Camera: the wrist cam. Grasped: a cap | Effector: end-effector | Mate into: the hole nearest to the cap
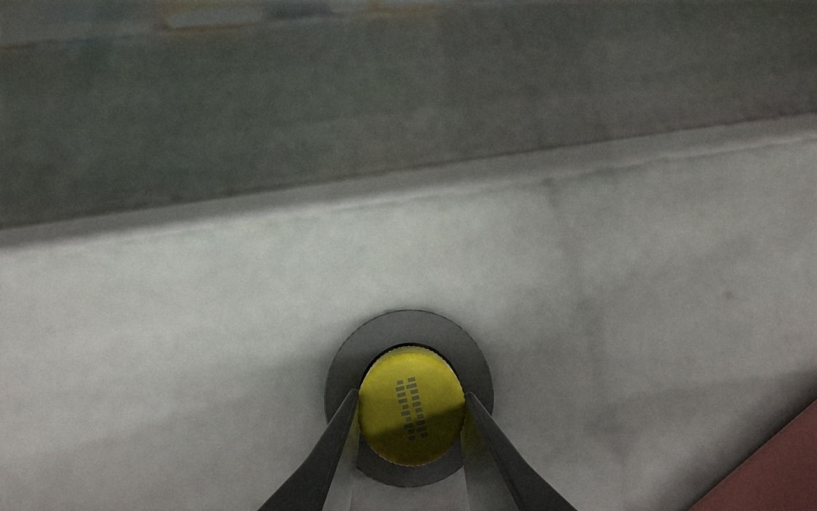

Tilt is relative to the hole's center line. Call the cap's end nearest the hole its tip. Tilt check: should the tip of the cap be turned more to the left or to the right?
left
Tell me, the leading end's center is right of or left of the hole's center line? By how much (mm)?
0 mm
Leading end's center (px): (410,394)
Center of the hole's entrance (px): (410,395)
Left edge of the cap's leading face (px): (362,394)
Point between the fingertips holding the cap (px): (407,398)
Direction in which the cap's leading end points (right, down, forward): [0.00, 0.14, 0.99]
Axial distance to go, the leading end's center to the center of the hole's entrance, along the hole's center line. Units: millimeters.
Hard to tell when looking along the axis: probably 0 to 8 mm. A look from the side would settle it.
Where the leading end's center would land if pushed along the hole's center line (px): (410,394)
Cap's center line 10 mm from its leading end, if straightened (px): (413,401)
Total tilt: 4.9°
